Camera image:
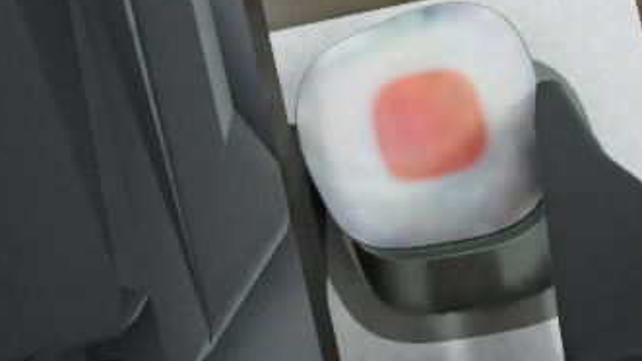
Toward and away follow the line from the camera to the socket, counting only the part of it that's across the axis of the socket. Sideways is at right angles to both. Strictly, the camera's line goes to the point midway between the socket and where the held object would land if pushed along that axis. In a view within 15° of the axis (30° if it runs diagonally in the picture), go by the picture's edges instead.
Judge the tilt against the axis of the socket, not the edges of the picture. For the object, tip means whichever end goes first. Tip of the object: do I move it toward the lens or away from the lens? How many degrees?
Toward the lens, 14°
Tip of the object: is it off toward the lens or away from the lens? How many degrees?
Away from the lens, 14°
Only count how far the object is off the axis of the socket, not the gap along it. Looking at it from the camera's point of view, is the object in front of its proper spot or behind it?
behind
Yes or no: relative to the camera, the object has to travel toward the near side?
Yes
